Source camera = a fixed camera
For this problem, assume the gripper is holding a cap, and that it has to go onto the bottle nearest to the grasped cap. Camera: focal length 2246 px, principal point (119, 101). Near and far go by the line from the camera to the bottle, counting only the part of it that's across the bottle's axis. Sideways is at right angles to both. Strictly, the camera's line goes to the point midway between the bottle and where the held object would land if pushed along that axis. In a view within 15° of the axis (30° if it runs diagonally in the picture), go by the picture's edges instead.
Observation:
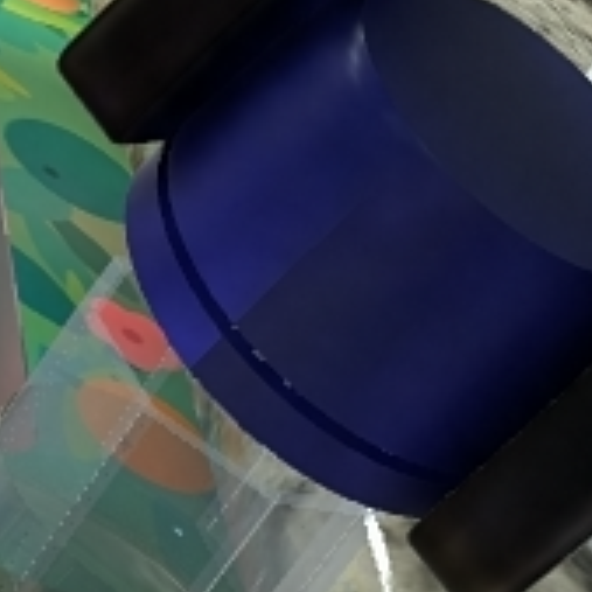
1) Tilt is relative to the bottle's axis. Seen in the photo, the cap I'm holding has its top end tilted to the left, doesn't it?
No
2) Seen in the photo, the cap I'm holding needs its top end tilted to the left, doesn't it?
Yes
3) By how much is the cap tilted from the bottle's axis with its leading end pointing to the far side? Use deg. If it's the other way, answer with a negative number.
9
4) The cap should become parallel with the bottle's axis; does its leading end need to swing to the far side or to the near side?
near side
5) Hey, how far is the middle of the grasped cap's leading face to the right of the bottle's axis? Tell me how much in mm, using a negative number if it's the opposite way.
1.4
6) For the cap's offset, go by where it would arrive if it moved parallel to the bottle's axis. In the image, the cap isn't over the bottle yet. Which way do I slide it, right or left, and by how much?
Left, 1.4 mm
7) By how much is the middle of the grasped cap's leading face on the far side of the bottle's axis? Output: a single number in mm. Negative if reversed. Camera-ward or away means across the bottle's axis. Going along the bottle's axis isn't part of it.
1.8
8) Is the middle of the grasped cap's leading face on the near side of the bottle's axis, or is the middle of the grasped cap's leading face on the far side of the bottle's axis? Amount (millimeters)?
far side, 1.8 mm
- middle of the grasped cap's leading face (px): (312, 328)
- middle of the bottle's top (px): (246, 383)
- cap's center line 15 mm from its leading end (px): (454, 186)
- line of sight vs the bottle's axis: 65 deg
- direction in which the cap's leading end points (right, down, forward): [-0.56, 0.65, 0.51]
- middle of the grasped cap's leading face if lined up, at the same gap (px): (289, 324)
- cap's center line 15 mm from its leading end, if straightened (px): (439, 155)
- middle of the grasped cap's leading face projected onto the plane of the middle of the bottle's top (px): (269, 386)
